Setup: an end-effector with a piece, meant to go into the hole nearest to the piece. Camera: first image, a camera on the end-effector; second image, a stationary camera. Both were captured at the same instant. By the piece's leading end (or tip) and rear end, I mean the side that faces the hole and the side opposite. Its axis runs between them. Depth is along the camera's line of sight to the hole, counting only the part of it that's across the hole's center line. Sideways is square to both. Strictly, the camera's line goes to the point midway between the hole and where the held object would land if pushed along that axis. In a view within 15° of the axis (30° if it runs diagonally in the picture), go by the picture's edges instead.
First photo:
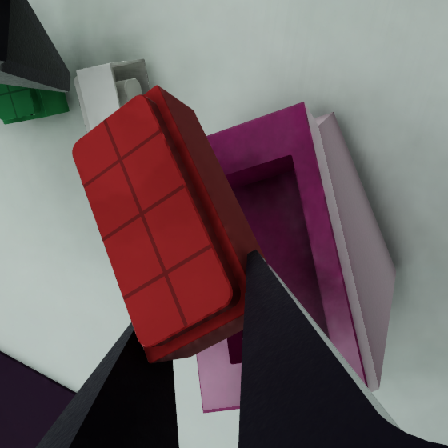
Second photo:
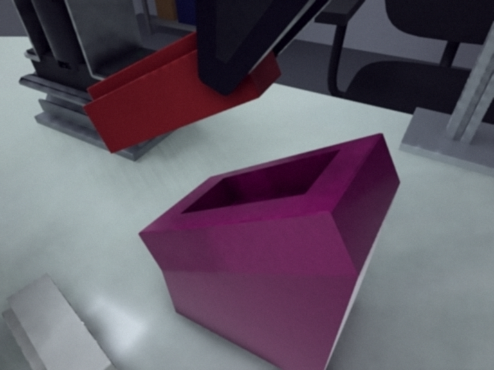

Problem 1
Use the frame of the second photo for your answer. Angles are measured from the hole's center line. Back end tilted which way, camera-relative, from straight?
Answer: Toward the camera.

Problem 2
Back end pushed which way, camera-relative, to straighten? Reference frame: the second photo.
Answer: Away from the camera.

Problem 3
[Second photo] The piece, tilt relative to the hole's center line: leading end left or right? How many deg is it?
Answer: 1° left

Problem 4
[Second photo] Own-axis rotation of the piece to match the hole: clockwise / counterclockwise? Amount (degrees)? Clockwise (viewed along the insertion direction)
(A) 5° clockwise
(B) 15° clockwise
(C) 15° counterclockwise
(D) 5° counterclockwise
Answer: B

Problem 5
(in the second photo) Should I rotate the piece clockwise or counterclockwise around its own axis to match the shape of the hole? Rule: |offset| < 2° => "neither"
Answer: clockwise

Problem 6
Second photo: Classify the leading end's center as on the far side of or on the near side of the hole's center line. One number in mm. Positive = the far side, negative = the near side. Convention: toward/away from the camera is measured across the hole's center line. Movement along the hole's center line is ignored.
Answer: -3.0
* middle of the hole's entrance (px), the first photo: [261, 256]
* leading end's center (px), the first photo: [191, 227]
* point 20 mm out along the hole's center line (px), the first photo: [239, 244]
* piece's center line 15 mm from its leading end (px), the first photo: [162, 219]
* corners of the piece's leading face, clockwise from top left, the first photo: [114, 166], [193, 108], [288, 306], [188, 358]
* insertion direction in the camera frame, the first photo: [0.43, 0.25, 0.87]
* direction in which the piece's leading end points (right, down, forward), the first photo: [0.46, 0.16, 0.87]
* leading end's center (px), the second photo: [195, 114]
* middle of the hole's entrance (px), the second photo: [254, 184]
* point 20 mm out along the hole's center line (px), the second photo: [232, 140]
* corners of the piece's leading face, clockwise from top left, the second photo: [110, 154], [154, 125], [282, 74], [259, 97]
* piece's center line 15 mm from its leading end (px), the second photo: [176, 76]
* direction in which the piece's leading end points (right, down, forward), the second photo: [0.40, 0.84, 0.36]
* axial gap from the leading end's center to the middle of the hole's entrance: 35.4 mm
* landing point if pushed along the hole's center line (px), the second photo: [237, 195]
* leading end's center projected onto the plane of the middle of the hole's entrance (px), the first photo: [238, 251]
